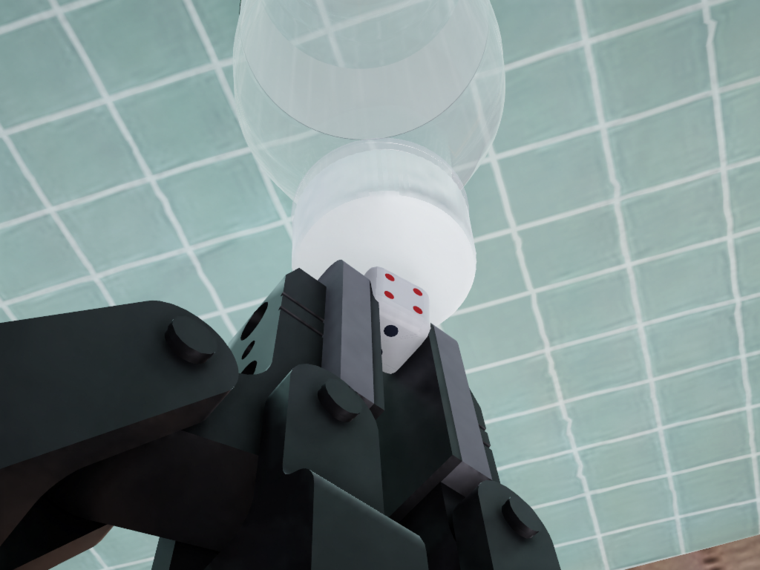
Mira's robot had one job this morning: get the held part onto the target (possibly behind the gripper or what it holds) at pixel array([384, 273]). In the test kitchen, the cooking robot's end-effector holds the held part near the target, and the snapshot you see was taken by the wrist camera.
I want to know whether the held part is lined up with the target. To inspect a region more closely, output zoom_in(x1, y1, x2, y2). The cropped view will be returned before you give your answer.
zoom_in(180, 120, 550, 490)
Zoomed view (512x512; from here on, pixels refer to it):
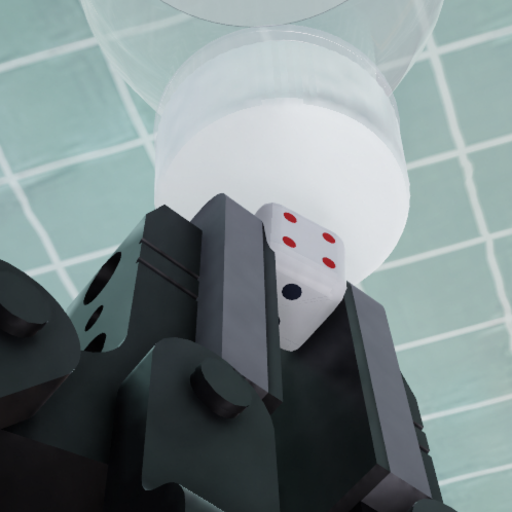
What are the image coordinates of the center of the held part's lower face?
[283, 248]
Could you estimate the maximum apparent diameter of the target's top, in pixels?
256
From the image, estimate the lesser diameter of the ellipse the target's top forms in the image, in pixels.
207
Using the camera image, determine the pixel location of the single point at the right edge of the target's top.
[411, 202]
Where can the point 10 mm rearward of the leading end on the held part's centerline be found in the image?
[281, 298]
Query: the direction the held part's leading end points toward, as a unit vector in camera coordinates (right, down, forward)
[0.03, -0.53, 0.85]
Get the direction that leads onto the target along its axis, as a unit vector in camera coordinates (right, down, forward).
[-0.04, -0.59, 0.81]
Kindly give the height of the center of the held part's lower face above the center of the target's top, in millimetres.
4
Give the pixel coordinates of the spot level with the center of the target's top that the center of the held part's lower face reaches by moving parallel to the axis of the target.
[282, 228]
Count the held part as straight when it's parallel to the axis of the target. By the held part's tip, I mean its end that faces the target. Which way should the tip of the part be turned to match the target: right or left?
Left
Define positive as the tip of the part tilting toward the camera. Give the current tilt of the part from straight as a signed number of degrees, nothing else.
-5
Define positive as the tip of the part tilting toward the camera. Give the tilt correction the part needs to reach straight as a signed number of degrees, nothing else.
5
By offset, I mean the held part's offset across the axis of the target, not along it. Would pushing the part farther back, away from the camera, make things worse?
Yes
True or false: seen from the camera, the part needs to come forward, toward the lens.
True
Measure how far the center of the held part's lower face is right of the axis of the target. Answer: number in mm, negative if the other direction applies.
0
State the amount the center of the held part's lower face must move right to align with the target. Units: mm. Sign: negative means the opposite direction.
0
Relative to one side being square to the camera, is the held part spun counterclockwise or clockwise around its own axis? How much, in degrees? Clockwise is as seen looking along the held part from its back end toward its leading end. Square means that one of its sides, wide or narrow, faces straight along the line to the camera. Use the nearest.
29° clockwise
